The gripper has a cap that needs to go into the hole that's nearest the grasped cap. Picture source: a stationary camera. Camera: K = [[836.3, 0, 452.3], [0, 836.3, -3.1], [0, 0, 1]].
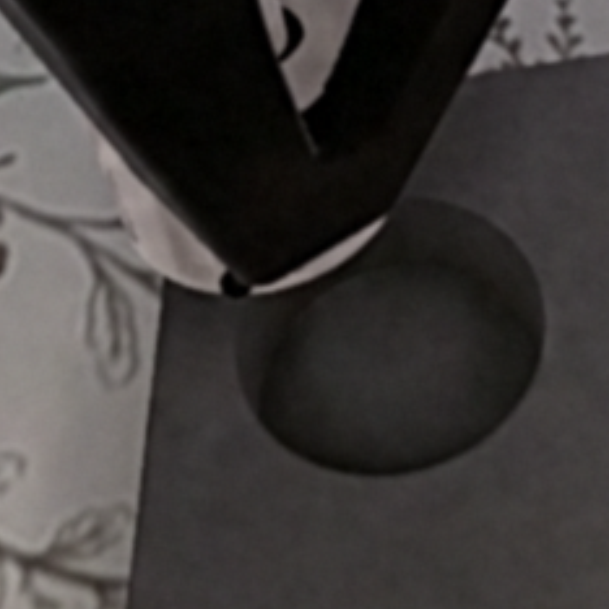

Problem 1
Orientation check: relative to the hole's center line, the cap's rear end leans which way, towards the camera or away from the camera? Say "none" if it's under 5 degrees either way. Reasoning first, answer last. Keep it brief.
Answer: If it were straight, the cap would be seen about 45° from end-on
It's seen about 42° from end-on
Its rear end leans 45 - 42 = 3° towards the camera, so its leading end points away from the camera
Answer: none

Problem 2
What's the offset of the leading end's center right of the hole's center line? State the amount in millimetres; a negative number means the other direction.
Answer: -8.8

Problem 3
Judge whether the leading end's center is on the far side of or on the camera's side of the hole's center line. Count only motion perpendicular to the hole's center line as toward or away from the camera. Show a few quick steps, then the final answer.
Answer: Leading end at [266, 171], hole at [390, 315]
Gap along the axis ≈ 6.1 mm
Pushed straight in, it lands at [276, 210]
Its miss has a component of 130.7 px away from the camera
Scale that way ≈ 8.06 px/mm
Offset = 130.7 / 8.06 = 16.2 mm
Answer: Far side
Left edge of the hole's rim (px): [235, 360]
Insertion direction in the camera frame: [0.05, 0.82, 0.58]
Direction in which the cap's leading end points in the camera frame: [0.03, 0.78, 0.62]
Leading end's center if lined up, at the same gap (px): [384, 275]
